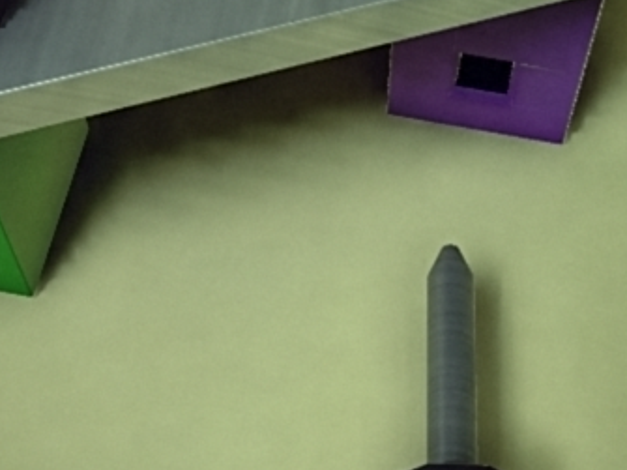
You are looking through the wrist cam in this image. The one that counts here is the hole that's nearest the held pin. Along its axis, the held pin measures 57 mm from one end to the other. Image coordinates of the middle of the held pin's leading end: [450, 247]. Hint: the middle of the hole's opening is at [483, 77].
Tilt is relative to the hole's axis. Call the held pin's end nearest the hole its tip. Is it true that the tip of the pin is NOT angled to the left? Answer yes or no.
no

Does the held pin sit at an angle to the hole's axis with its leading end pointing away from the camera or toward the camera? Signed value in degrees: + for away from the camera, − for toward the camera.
6

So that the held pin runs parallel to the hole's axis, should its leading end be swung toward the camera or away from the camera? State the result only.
Toward

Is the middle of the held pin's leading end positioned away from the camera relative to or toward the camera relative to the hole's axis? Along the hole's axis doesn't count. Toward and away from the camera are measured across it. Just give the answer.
Toward

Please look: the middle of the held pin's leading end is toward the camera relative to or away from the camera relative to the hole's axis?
Toward
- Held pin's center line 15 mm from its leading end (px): [451, 367]
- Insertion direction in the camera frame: [0.19, -0.90, 0.39]
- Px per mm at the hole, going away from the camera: 5.6
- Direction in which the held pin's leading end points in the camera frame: [0.02, -0.88, 0.48]
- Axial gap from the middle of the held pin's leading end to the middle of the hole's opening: 25 mm
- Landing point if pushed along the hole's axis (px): [486, 64]
